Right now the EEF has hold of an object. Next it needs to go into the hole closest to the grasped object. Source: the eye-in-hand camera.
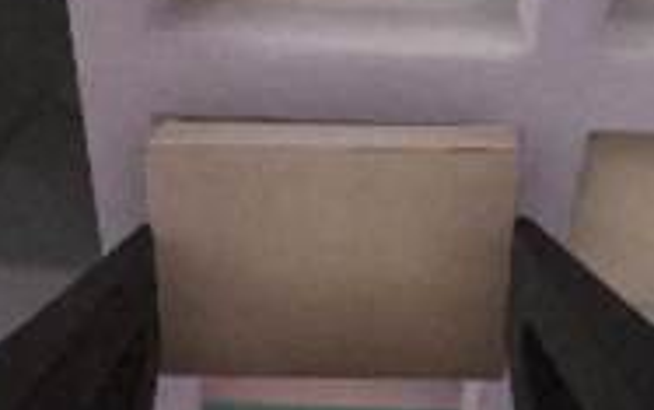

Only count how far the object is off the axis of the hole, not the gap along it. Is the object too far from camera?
No
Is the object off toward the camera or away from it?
toward
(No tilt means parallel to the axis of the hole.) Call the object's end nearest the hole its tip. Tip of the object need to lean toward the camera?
Yes
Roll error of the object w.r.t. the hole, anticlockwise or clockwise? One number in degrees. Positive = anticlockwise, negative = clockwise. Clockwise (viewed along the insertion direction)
2
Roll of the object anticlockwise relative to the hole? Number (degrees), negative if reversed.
2
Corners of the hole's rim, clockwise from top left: (154, 113), (523, 127), (491, 330), (173, 318)
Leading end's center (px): (334, 237)
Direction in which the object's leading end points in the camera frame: [0.01, -0.26, 0.97]
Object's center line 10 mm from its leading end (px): (332, 268)
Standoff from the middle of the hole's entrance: 0.50 cm
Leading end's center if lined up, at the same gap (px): (334, 249)
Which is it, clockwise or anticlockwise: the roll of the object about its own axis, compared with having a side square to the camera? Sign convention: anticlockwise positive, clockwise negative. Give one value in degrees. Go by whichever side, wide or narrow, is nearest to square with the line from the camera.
3
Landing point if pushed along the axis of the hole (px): (335, 218)
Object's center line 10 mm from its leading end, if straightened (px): (331, 280)
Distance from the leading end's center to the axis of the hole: 0.25 cm
